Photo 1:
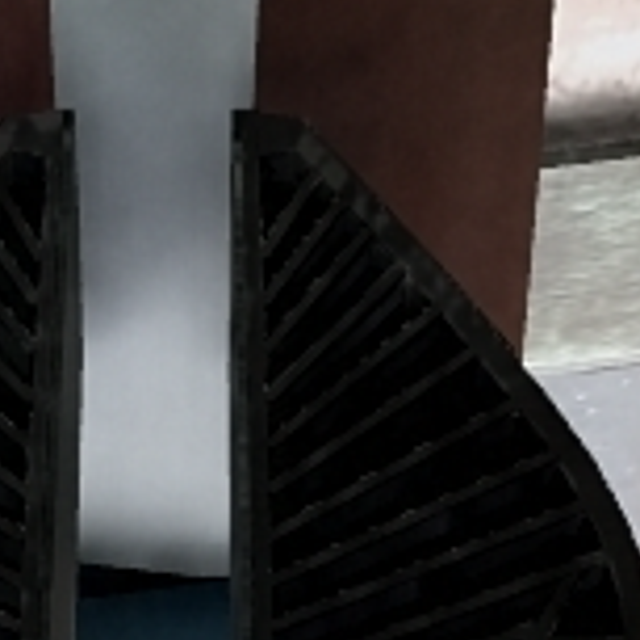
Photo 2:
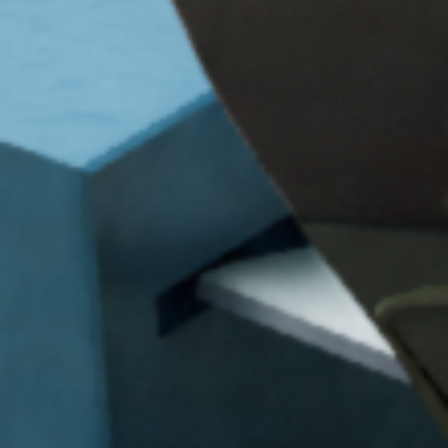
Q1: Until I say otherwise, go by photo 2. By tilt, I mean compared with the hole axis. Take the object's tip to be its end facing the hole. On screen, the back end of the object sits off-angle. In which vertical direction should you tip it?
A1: Up
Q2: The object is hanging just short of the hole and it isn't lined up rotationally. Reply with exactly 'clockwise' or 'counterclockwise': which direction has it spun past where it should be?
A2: clockwise
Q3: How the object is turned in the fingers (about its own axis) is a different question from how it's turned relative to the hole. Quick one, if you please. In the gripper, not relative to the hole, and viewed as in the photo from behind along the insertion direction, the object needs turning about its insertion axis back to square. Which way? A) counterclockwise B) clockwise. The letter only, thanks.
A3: A
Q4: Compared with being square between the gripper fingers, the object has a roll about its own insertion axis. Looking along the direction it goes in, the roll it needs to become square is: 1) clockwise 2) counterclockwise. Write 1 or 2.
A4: 2
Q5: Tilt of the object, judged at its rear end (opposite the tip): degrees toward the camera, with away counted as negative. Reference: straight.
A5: 3.7°
